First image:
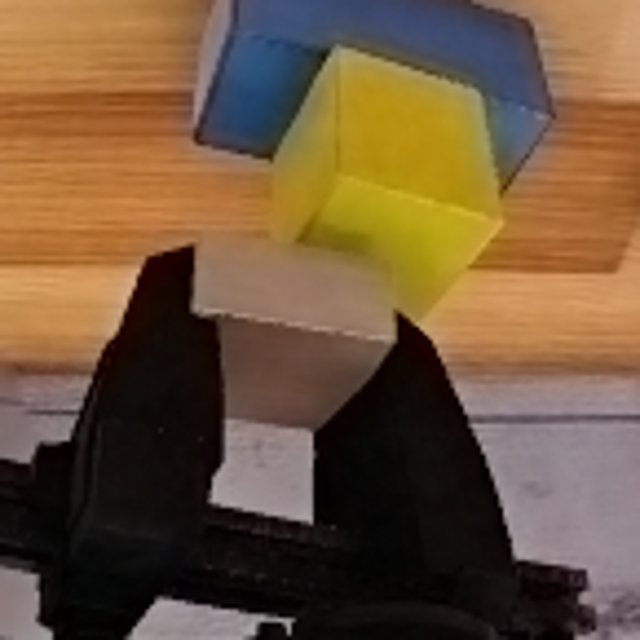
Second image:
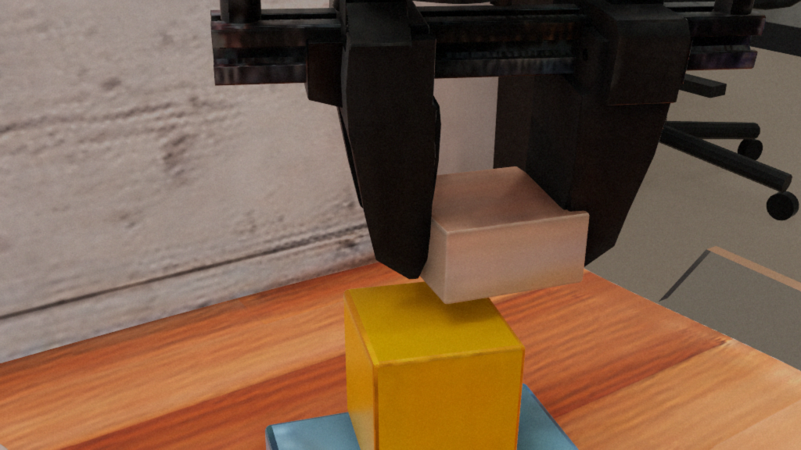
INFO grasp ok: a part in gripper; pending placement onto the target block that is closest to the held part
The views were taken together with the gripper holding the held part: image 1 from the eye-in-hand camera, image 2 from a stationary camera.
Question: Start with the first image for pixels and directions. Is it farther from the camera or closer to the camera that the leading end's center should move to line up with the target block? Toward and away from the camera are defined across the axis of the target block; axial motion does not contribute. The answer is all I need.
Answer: closer
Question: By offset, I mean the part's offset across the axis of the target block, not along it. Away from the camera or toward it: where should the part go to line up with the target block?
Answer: Toward it
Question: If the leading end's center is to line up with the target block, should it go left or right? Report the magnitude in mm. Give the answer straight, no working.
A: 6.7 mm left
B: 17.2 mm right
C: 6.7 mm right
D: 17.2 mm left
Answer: B
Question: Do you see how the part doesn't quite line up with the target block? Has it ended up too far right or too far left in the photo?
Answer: It's ended up too far left.
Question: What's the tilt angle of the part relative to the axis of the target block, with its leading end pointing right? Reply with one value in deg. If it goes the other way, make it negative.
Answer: 1
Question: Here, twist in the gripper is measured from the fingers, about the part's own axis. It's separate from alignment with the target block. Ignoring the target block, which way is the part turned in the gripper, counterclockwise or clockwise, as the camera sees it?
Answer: It's turned counterclockwise in the gripper.
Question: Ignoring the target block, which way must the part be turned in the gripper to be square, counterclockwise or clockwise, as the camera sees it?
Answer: It must be turned clockwise in the gripper.
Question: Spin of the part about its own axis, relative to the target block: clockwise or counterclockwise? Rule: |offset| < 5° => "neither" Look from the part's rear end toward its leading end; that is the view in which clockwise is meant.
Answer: counterclockwise
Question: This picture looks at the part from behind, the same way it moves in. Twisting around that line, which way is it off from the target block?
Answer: Counterclockwise.
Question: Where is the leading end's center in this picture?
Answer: (274, 298)
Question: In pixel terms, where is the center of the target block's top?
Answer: (383, 257)
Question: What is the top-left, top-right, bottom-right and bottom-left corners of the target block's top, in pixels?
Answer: (336, 174), (508, 223), (421, 325), (266, 288)
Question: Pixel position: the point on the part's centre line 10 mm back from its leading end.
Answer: (272, 352)
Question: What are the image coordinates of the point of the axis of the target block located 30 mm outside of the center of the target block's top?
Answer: (391, 425)
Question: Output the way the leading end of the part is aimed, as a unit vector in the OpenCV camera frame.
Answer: [0.02, -0.81, 0.58]
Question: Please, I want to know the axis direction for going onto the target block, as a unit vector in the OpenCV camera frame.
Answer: [0.01, -0.80, 0.60]
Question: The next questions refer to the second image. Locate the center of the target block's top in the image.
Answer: (429, 315)
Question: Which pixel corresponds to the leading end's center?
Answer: (482, 263)
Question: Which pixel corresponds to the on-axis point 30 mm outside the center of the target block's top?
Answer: (433, 166)
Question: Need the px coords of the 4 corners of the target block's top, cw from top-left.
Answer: (342, 287), (475, 274), (527, 346), (372, 365)
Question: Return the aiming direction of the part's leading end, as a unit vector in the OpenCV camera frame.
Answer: [-0.01, 0.93, 0.38]
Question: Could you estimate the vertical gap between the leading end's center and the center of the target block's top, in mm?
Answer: 4.5
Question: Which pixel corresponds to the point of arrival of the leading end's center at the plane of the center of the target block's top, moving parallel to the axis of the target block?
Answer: (481, 282)
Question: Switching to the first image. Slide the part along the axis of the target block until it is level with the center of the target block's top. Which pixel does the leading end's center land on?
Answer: (275, 275)
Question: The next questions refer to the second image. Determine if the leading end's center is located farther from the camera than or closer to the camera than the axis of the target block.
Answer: farther
